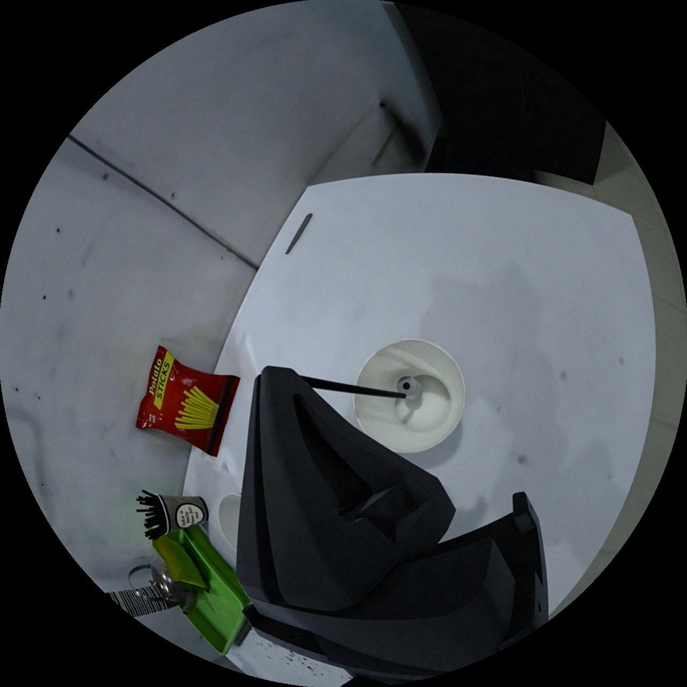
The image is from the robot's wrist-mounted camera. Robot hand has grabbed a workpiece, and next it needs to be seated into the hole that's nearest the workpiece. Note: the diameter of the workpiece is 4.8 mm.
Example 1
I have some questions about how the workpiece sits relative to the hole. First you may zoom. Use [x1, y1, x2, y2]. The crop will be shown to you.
[340, 360, 440, 460]
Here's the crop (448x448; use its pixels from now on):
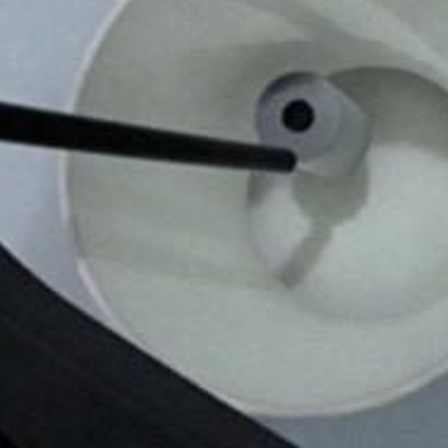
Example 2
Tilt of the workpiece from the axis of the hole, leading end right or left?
right
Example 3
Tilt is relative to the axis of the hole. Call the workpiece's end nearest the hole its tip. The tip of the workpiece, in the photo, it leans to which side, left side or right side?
right
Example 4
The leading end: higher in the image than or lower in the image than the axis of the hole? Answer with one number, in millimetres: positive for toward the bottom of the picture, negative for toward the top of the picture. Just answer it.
8
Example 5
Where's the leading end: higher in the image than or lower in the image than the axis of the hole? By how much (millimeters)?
lower, 8 mm
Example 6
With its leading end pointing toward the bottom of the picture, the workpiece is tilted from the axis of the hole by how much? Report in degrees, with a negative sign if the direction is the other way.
-0.9
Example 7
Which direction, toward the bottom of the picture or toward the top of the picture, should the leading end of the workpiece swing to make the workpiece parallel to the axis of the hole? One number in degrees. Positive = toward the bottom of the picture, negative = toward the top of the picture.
0.9
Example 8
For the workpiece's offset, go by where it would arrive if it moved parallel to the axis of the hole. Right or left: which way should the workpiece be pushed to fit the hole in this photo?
It should be pushed to the right.
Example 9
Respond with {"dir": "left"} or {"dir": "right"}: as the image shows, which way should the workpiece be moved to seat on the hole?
{"dir": "right"}
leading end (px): (284, 161)
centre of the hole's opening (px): (297, 116)
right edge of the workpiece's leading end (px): (297, 160)
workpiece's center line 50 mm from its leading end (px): (129, 140)
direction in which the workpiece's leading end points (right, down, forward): [0.63, 0.24, 0.74]
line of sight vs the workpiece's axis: 25.2°
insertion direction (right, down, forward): [0.45, 0.29, 0.84]
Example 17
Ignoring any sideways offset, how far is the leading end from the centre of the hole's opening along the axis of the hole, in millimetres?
Hard to tell when looking along the axis: probably 0 to 19 mm. A look from the side would help.
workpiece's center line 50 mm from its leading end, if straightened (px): (200, 127)
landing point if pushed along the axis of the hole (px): (289, 163)
